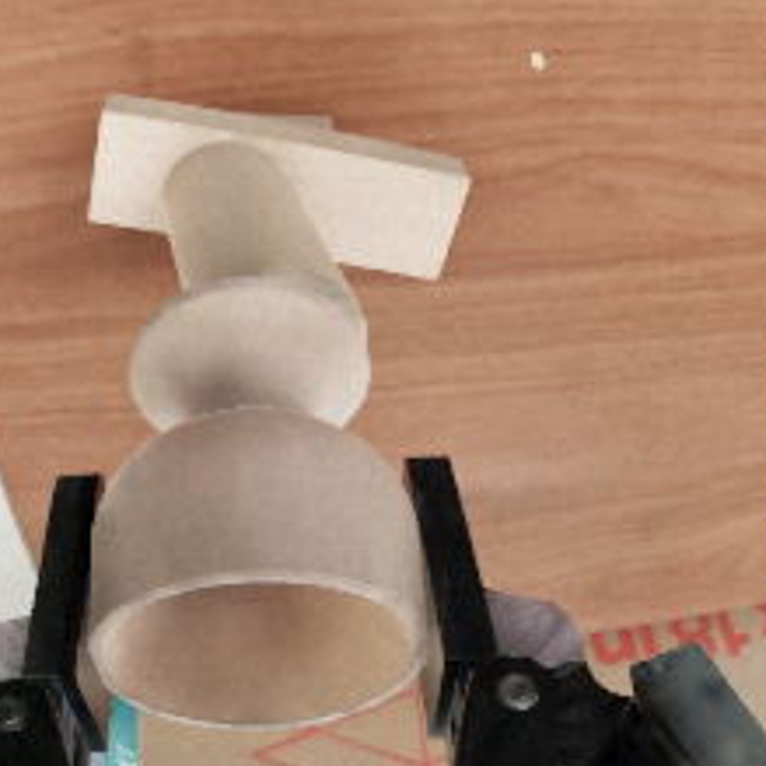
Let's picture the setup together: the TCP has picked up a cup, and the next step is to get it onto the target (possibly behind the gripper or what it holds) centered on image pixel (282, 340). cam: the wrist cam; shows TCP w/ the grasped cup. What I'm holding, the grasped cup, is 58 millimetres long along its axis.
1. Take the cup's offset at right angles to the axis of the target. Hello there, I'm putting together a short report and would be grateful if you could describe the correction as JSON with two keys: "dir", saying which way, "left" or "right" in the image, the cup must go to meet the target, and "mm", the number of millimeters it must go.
{"dir": "right", "mm": 6.2}
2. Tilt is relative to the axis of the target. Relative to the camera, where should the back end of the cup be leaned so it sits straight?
Toward the camera
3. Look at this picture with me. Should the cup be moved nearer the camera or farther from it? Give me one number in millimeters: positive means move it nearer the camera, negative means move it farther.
-1.8 mm
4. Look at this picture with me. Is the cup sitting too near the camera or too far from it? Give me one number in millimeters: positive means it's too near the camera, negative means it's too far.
+1.8 mm
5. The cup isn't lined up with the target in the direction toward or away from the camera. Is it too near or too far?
Too near
